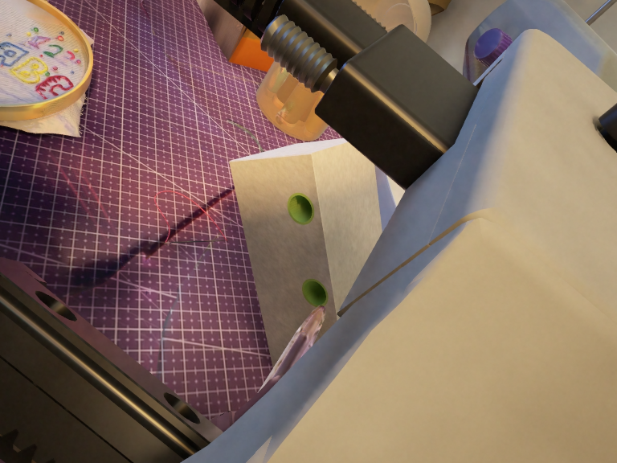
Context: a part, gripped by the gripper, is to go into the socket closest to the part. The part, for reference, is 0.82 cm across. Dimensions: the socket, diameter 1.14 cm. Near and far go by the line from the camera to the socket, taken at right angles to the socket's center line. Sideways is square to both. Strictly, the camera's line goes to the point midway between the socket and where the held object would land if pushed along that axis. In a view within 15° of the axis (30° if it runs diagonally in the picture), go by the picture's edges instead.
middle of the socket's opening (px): [314, 293]
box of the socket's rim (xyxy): [304, 281, 326, 305]
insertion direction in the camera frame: [0.56, -0.31, 0.76]
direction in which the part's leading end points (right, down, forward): [0.44, -0.56, 0.71]
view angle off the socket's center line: 44.2 deg
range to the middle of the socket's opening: 18.0 cm
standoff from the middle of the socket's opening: 3.2 mm
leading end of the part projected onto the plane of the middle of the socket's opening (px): [327, 303]
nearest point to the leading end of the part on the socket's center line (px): [310, 296]

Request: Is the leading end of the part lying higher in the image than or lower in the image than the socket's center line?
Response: lower

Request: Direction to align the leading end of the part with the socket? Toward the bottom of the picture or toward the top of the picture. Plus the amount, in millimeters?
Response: 6.7 mm up

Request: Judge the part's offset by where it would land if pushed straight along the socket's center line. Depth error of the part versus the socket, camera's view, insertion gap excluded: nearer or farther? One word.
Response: nearer

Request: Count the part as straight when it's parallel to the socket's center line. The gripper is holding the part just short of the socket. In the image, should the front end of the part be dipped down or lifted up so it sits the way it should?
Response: down

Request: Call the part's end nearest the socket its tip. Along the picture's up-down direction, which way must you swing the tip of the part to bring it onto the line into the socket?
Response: Downward
